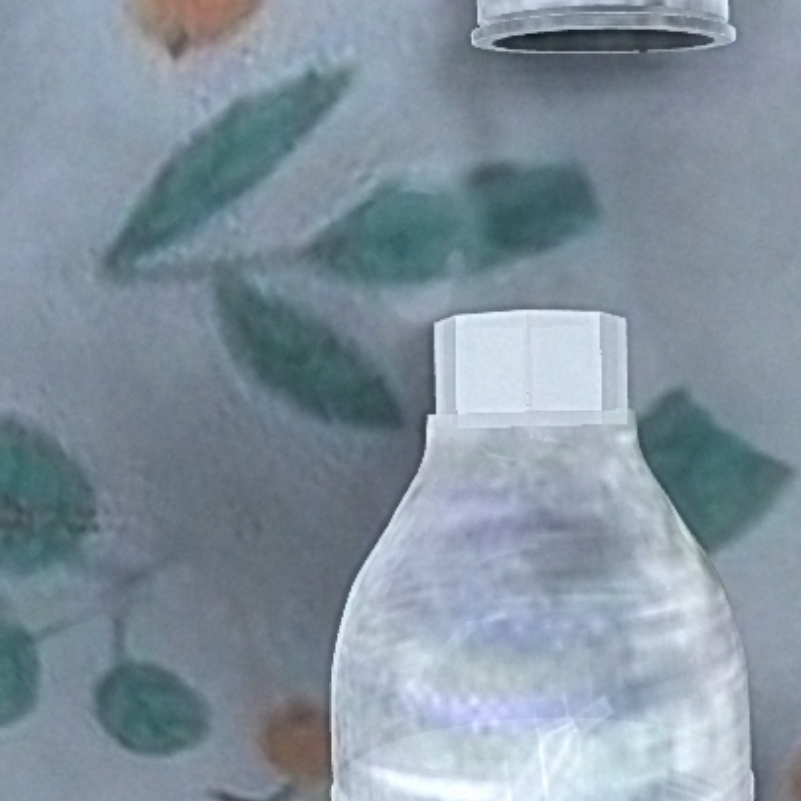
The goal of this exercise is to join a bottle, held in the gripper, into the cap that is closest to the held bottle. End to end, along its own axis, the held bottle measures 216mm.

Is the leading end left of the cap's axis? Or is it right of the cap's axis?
Left

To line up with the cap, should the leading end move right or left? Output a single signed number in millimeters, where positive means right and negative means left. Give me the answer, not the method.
10.1

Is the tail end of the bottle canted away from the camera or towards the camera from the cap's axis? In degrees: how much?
14° towards

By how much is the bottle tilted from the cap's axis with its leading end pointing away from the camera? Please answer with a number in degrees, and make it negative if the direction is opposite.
14

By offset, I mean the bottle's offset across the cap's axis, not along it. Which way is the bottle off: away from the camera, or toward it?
away

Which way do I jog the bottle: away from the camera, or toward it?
toward
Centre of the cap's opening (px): (603, 41)
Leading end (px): (529, 319)
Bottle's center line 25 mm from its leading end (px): (534, 505)
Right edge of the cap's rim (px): (715, 41)
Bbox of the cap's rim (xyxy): [493, 28, 715, 51]
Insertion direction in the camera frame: [-0.02, -0.93, -0.38]
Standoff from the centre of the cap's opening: 36.0 mm
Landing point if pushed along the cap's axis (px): (522, 50)
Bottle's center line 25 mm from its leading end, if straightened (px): (535, 496)
